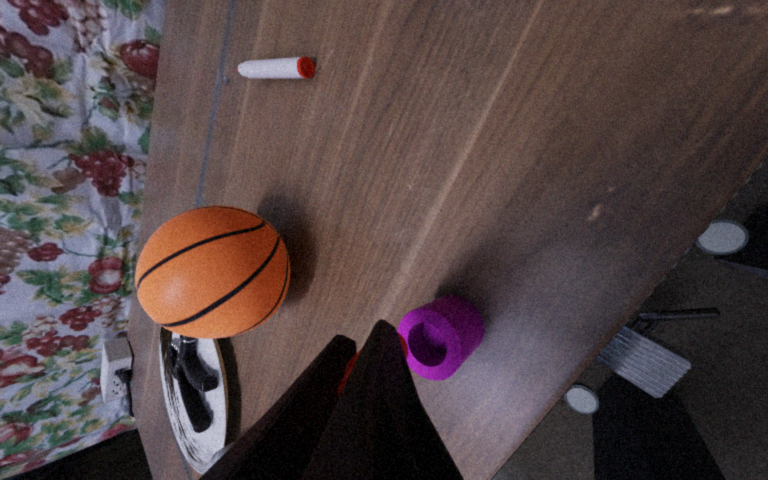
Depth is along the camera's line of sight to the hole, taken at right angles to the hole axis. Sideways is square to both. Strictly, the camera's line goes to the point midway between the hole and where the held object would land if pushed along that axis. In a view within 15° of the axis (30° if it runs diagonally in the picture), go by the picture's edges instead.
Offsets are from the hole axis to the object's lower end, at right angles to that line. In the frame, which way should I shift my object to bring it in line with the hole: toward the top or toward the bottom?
bottom
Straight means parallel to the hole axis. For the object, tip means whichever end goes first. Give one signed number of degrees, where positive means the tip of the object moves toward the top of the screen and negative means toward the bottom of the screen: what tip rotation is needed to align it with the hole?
-11
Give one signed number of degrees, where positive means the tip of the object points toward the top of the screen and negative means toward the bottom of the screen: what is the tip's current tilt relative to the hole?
11
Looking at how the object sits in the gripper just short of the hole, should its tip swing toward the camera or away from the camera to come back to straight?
Its tip should swing 15° toward the camera.
